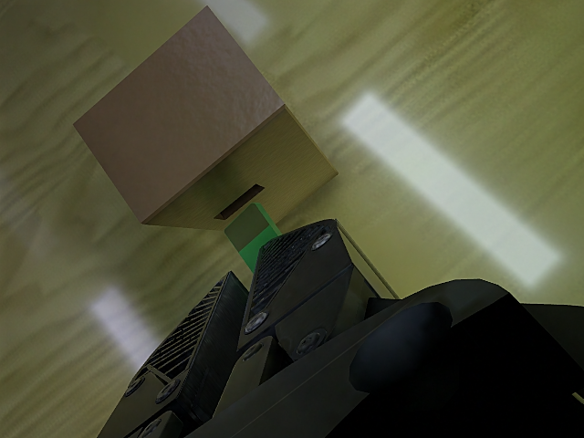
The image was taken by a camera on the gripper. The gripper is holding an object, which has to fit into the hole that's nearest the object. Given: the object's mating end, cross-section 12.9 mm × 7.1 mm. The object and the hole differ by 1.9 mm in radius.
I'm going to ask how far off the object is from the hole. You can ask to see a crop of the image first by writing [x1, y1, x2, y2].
[180, 160, 280, 260]
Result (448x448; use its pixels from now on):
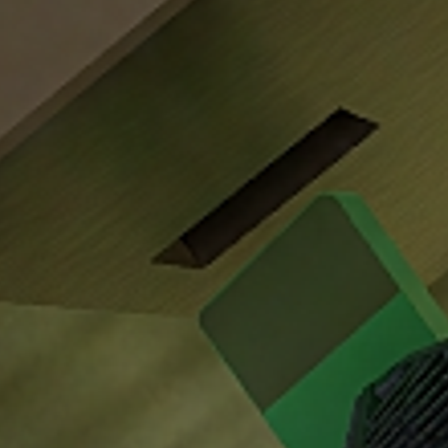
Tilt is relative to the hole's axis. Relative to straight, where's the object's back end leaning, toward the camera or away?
It's leaning away from the camera.
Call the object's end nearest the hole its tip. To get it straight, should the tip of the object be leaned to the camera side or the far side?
Lean it 6.3° to the far side.
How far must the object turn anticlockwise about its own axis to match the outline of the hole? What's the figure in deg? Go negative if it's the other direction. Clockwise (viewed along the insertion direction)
-0.9
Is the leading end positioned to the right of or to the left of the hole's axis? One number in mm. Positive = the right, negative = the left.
-2
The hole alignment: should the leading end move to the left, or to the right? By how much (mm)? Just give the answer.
Right, 2 mm
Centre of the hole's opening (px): x=268, y=192
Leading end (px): x=271, y=237
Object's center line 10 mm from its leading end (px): x=356, y=356
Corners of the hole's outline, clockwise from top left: x=148, y=262, x=339, y=107, x=381, y=125, x=202, y=270
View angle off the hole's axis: 75.4 degrees
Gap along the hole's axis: 3 mm
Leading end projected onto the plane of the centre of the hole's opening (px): x=247, y=205
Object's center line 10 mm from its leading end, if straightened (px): x=356, y=353
